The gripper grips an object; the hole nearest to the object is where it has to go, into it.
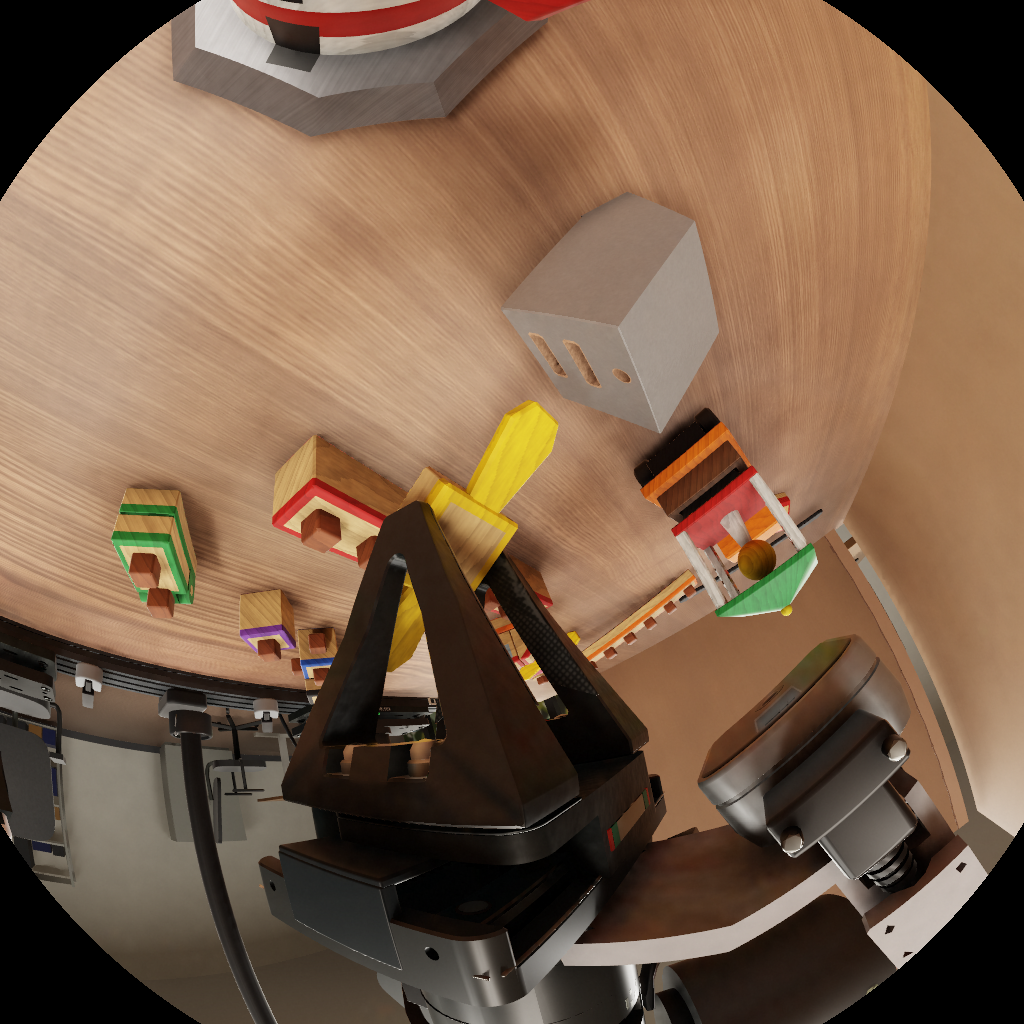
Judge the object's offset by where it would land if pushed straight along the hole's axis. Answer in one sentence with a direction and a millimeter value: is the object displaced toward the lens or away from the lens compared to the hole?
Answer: It is displaced 4 mm toward the lens.
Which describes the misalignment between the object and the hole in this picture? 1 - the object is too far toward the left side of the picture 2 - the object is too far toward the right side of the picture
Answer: 1
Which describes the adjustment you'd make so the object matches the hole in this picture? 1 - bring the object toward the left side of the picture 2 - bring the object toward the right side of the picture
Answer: 2
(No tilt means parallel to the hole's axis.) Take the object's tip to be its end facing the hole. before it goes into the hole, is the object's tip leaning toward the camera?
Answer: yes
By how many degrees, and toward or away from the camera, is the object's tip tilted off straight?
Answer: 5 degrees, toward the camera.
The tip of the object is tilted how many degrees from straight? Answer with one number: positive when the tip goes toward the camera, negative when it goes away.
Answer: +5°
